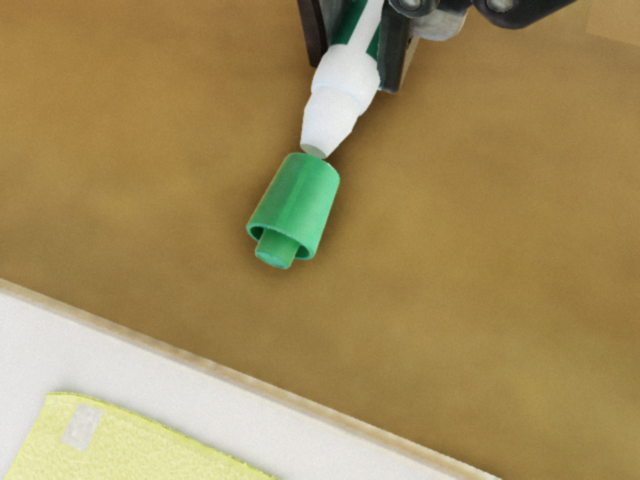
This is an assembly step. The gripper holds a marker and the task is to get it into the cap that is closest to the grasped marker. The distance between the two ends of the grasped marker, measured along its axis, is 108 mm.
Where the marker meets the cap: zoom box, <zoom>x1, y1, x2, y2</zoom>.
<zoom>200, 0, 440, 240</zoom>
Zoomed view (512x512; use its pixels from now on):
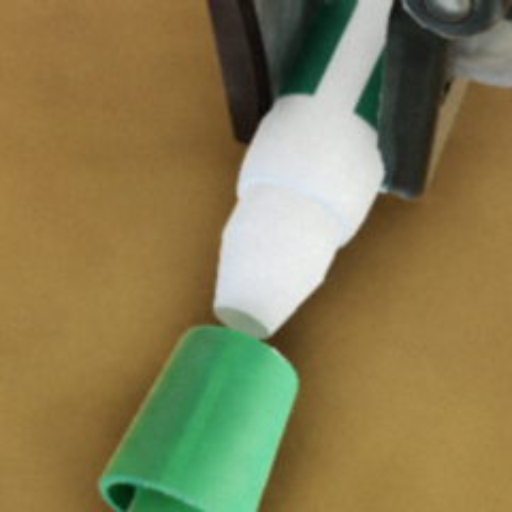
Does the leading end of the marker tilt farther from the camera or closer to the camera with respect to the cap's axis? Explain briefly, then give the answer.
Leading end at (241, 322)
30 mm back along its center line: (332, 130)
If it were straight, that would be at (323, 146)
The difference has a component of 20.6 px closer to the camera
At about 4.76 px/mm, that's 20.6 / 4.76 = 4.3 mm
Its rear end leans asin(4.3 / 30) = 8° that way, so its leading end points farther from the camera
Answer: farther
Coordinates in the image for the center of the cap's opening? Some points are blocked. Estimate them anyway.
(240, 362)
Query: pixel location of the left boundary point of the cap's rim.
(188, 337)
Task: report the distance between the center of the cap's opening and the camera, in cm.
13.7 cm
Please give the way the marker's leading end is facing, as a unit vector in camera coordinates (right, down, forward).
[-0.40, 0.90, -0.18]
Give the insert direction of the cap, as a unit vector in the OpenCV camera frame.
[-0.37, 0.87, -0.32]
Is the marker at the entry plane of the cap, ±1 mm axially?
no
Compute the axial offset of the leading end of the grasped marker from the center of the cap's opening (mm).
5.1 mm
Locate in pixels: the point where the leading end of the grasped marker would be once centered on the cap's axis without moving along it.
(254, 330)
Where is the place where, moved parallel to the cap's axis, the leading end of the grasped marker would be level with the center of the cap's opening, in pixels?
(227, 355)
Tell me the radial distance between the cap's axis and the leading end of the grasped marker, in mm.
2.0 mm
